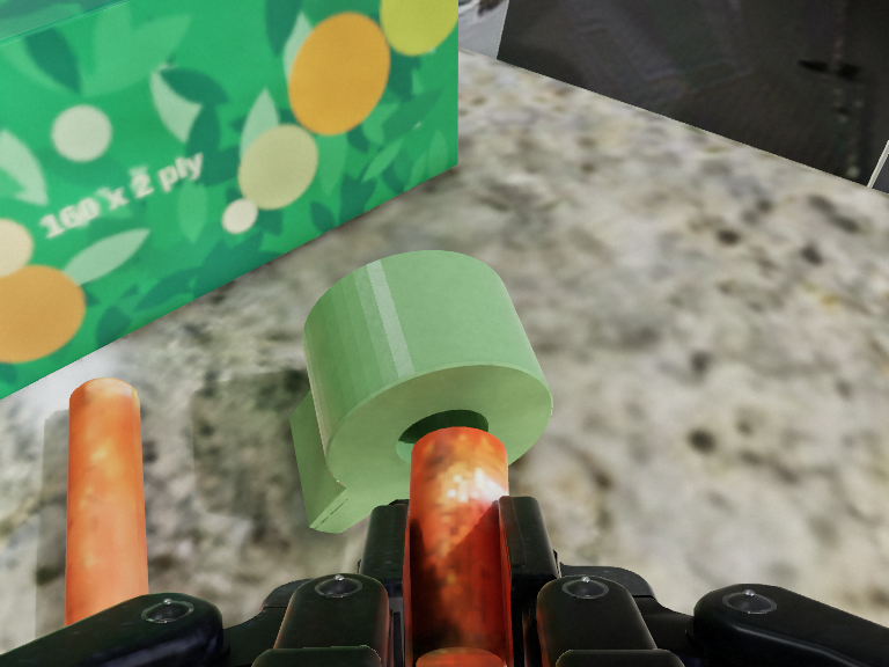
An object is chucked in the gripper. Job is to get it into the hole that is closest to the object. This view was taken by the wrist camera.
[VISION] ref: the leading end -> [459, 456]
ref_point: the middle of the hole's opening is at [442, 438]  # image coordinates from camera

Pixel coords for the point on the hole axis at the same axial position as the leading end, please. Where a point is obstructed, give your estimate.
[458, 489]
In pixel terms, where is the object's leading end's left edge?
[412, 462]
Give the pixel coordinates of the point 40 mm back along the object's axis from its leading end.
[459, 661]
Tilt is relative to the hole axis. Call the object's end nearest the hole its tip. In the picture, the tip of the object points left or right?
right
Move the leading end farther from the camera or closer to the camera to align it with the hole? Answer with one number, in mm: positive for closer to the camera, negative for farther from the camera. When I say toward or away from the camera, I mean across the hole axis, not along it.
-12.9
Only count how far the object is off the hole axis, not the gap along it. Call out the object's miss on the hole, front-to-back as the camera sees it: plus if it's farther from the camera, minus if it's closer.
-12.9 mm
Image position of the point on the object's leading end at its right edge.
[506, 451]
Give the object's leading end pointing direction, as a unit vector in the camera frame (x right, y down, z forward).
[0.01, -0.71, 0.71]
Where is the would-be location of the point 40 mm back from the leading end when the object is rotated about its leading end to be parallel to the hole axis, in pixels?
[525, 660]
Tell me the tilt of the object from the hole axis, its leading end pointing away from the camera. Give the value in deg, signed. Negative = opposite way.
8
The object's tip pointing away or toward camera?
away
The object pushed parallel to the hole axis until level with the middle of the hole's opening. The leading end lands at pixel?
[441, 404]
